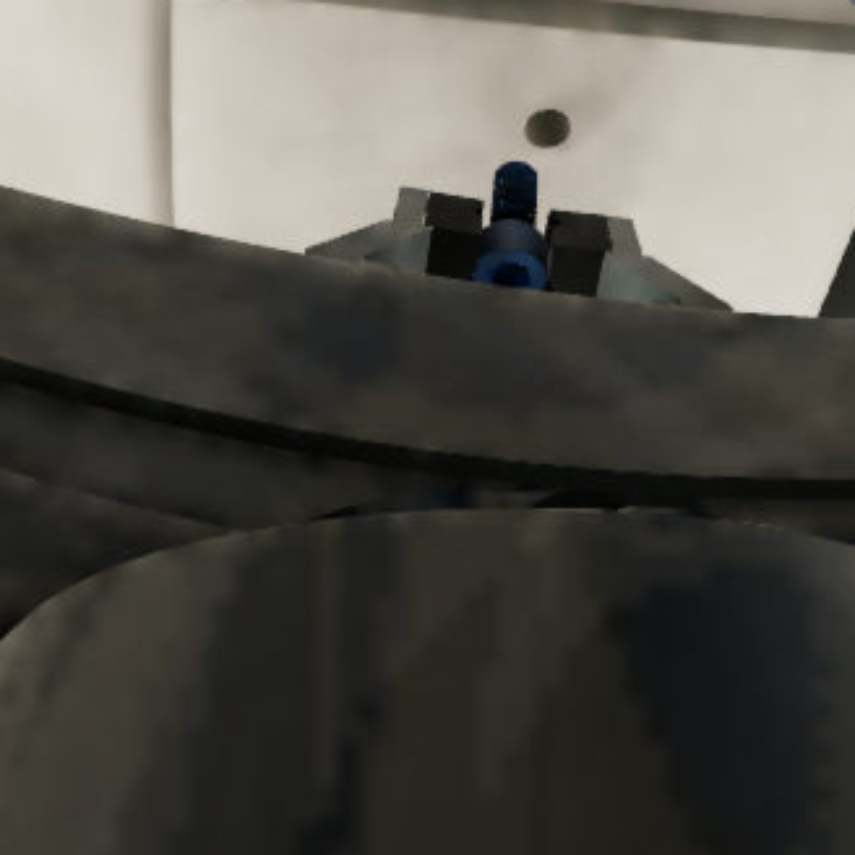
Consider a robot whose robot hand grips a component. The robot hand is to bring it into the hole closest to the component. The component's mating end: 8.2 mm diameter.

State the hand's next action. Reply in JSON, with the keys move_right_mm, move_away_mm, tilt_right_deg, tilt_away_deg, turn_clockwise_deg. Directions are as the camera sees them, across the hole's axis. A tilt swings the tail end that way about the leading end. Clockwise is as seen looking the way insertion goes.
{"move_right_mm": 7.6, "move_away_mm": -0.5, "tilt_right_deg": 8, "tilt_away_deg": 1, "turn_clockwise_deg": 0}
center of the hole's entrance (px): (547,129)
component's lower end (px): (515,176)
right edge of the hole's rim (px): (570,125)
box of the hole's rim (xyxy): [524, 110, 570, 147]
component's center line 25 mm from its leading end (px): (509,265)
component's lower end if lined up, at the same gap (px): (555,168)
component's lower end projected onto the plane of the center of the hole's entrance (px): (510,137)
